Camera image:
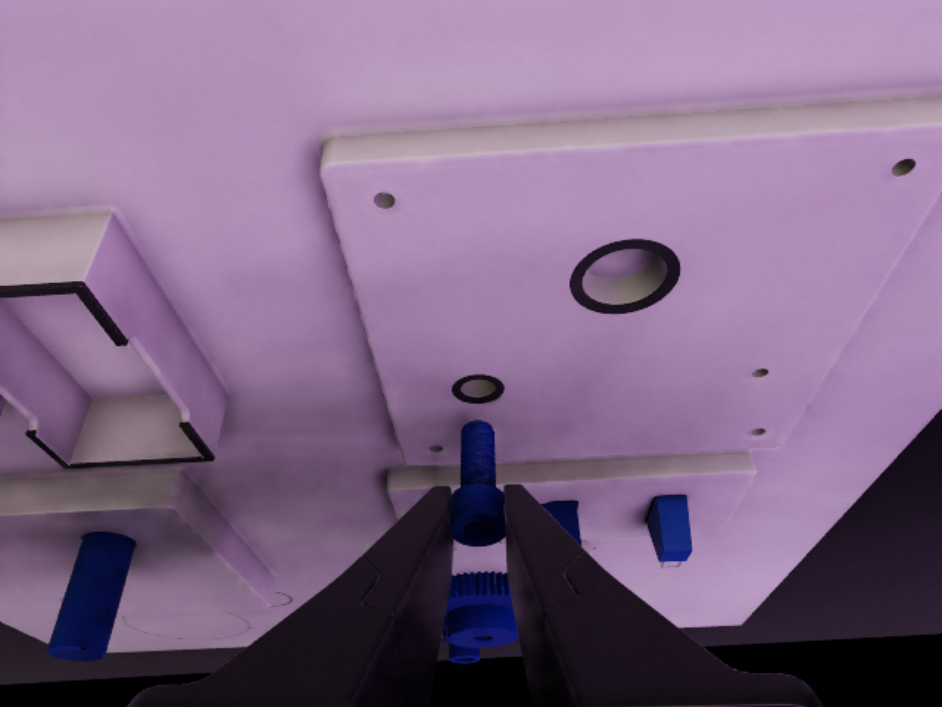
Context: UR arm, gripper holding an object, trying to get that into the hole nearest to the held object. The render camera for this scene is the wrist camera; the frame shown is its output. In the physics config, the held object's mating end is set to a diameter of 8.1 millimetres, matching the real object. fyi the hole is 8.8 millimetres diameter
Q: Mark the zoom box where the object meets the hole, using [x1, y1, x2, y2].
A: [340, 360, 590, 610]
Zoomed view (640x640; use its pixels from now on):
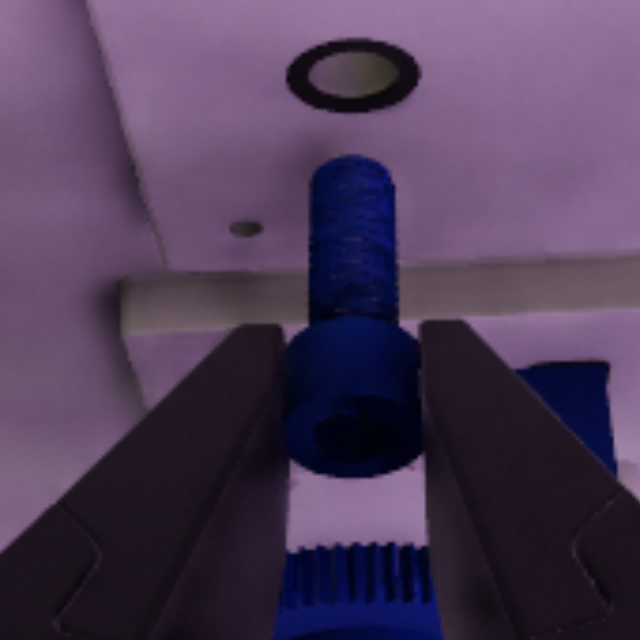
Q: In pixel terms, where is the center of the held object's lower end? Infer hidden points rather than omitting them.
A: (352, 184)
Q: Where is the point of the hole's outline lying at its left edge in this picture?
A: (307, 79)
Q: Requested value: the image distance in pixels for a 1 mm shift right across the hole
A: 10.3
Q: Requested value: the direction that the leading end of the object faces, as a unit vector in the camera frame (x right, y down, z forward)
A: [0.00, -0.66, 0.75]
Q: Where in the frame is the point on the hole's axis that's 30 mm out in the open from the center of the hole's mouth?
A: (364, 364)
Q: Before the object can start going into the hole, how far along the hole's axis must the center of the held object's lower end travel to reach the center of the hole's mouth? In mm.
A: 10 mm
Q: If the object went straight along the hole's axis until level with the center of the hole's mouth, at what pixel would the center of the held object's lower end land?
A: (349, 97)
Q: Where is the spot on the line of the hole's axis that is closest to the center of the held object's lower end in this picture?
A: (356, 165)
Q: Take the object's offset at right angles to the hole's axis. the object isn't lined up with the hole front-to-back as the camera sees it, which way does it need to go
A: forward, toward the camera
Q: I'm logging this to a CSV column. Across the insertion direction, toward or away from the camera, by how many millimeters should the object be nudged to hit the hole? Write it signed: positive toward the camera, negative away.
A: 3
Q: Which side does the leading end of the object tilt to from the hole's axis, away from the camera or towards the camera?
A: away
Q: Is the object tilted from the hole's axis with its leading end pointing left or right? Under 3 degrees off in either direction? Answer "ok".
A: ok
